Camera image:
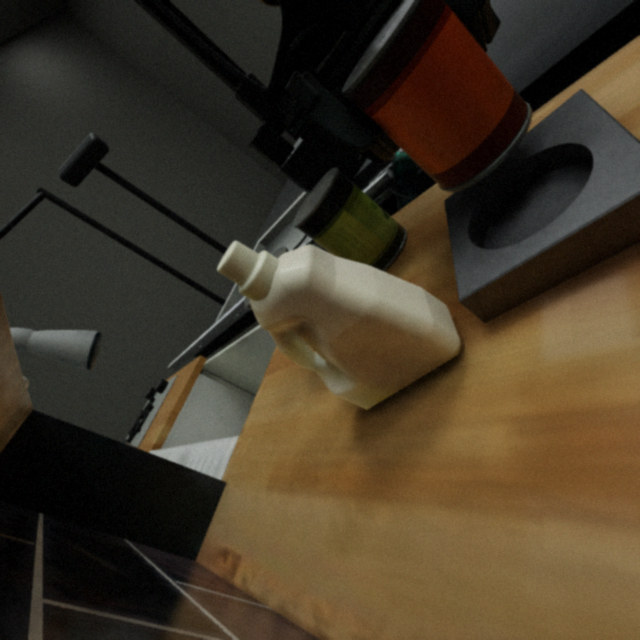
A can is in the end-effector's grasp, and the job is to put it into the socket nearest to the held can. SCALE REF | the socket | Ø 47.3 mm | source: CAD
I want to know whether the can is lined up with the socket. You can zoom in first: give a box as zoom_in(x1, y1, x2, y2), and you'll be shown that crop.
zoom_in(290, 0, 640, 350)
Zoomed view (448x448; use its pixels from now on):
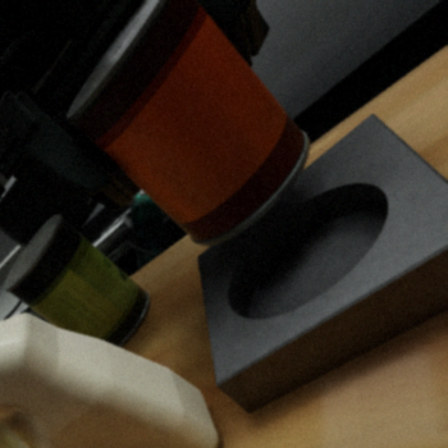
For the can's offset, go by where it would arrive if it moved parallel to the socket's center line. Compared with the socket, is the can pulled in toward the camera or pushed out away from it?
Pushed out
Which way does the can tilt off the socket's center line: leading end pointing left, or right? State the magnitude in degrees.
Right, 0.3°
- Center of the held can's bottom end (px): (246,192)
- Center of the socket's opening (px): (297,252)
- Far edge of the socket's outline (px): (272,224)
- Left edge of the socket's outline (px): (230,307)
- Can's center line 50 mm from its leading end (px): (141,78)
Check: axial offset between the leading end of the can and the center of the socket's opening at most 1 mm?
No
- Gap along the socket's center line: 1.22 cm
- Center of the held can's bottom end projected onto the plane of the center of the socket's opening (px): (268,216)
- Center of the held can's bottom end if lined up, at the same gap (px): (273,225)
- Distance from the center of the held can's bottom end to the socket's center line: 3.05 cm
